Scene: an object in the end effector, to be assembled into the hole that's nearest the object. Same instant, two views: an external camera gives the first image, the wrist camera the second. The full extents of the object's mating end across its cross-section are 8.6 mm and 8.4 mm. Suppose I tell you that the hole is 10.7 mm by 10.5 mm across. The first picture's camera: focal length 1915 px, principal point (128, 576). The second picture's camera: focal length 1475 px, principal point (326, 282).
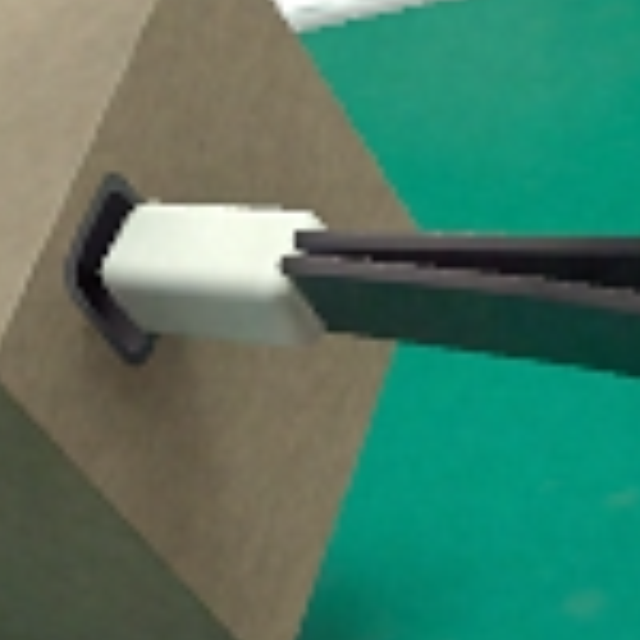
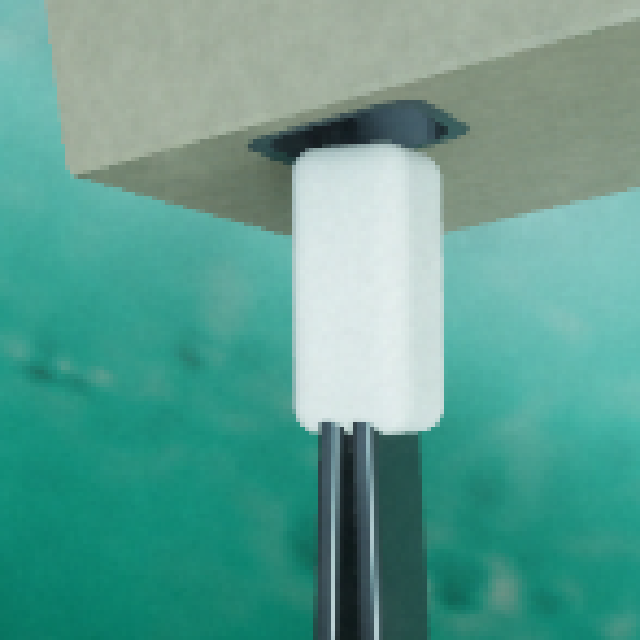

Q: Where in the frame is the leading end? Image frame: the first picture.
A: (135, 267)

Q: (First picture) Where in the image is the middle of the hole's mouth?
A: (125, 270)

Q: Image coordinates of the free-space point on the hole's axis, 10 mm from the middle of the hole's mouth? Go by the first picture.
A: (224, 259)

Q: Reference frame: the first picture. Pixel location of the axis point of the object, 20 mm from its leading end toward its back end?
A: (330, 283)

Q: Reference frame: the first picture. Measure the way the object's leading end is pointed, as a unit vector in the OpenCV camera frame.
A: [-0.74, -0.17, 0.65]

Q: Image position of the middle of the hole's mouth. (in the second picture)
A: (360, 138)

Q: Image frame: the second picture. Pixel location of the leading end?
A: (366, 150)

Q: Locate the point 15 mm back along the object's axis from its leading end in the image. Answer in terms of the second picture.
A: (369, 372)

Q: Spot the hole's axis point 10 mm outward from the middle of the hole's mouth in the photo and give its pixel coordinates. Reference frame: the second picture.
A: (384, 281)

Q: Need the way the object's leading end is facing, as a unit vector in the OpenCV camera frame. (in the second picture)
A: [-0.01, -1.00, 0.07]

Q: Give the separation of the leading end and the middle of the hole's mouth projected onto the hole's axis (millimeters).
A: 0.9

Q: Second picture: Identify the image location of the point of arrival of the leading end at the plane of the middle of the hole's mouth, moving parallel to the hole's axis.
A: (364, 137)

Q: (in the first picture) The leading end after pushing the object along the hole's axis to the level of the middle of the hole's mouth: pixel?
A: (126, 268)

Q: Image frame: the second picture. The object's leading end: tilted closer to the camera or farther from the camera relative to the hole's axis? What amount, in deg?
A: 5 deg closer

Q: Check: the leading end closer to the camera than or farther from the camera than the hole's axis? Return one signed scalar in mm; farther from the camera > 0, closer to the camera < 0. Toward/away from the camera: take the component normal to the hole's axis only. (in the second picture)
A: -0.1

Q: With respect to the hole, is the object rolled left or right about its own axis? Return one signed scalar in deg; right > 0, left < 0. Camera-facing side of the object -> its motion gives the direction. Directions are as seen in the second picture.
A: -2

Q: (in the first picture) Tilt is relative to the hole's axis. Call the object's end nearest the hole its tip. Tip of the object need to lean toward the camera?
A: Yes
